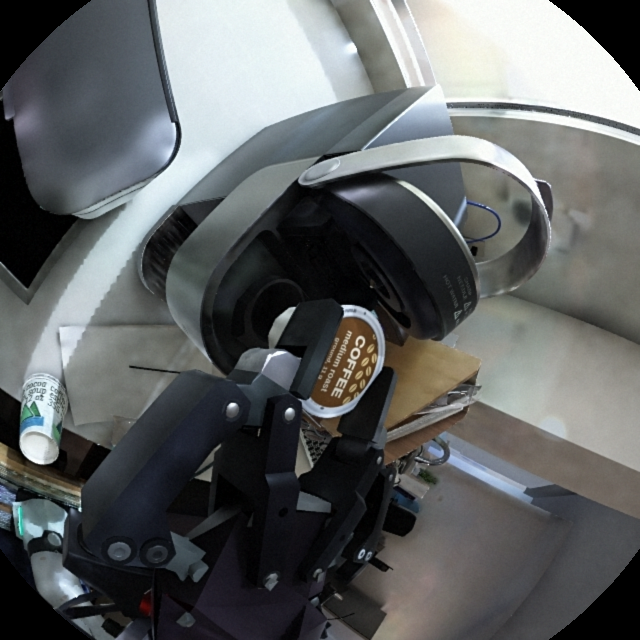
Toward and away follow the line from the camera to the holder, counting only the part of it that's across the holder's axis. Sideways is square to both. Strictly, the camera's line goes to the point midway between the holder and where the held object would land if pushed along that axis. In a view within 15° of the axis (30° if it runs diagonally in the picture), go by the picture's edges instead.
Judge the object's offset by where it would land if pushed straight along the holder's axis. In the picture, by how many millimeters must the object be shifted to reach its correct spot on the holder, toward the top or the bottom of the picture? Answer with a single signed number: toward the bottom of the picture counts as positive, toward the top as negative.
-8.3 mm
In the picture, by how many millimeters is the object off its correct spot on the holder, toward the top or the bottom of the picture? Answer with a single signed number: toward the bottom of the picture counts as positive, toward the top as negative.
+8.3 mm
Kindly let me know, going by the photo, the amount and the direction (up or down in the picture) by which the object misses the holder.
Down, 8.3 mm
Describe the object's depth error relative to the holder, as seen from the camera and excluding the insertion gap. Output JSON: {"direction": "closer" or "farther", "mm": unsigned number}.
{"direction": "closer", "mm": 14.6}
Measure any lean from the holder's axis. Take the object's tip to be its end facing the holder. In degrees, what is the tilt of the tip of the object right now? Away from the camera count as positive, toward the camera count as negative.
+15.1°
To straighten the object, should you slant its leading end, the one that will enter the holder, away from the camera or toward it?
toward
